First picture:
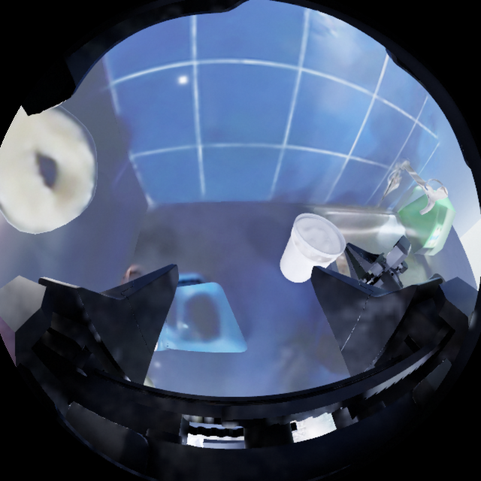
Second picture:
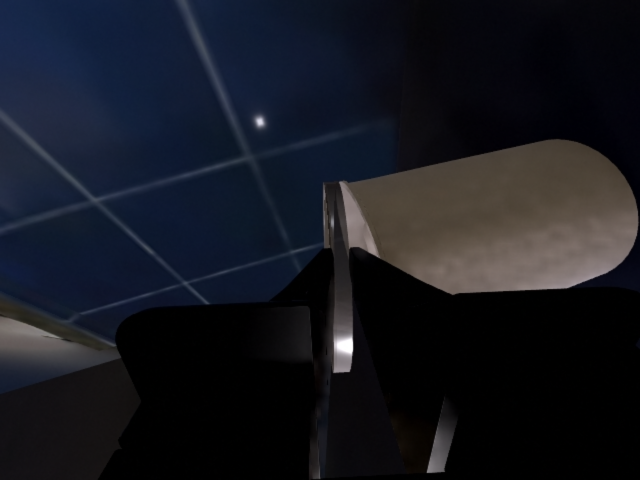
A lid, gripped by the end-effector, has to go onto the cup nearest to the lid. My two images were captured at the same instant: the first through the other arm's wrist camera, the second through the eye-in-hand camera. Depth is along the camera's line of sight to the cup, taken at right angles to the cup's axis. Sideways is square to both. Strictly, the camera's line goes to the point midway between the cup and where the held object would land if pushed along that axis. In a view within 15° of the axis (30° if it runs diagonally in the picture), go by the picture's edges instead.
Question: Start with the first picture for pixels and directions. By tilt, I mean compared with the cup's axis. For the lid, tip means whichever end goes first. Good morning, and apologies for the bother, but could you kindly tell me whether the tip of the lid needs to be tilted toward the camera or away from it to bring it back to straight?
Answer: Away
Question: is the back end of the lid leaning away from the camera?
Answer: yes
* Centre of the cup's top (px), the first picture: (317, 239)
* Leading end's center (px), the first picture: (319, 235)
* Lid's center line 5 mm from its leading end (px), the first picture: (320, 233)
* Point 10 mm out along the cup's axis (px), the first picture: (319, 236)
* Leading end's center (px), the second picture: (340, 272)
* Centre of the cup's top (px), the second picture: (361, 267)
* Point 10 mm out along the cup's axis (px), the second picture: (347, 271)
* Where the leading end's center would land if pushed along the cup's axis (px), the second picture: (361, 266)
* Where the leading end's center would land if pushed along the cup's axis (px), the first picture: (316, 238)
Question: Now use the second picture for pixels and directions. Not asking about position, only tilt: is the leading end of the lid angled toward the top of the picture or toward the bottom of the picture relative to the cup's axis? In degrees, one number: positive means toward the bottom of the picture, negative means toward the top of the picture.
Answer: +13.7
